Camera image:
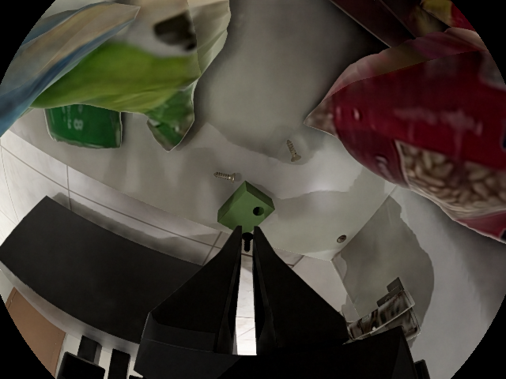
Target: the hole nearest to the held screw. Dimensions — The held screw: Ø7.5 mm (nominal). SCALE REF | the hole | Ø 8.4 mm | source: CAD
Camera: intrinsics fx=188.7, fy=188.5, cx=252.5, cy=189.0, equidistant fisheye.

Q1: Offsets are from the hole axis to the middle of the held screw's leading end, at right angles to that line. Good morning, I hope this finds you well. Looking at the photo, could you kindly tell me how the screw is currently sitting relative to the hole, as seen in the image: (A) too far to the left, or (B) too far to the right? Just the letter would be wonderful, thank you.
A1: A
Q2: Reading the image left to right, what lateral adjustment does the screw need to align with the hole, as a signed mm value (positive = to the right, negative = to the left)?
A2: +9.8 mm
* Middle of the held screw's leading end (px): (247, 235)
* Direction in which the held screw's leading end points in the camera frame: [0.01, -0.60, 0.80]
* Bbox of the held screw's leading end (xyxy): [241, 231, 253, 239]
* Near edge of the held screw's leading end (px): (246, 231)
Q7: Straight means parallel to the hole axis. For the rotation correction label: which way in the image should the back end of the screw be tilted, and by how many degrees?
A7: Right, 7°
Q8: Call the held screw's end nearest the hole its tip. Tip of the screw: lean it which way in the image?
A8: Left
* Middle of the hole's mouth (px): (258, 211)
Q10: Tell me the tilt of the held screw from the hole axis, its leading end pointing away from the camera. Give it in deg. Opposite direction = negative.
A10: -5
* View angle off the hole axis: 38 degrees
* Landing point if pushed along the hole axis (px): (244, 211)
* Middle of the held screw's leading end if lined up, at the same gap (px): (263, 235)
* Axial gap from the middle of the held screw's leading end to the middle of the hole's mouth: 24.9 mm
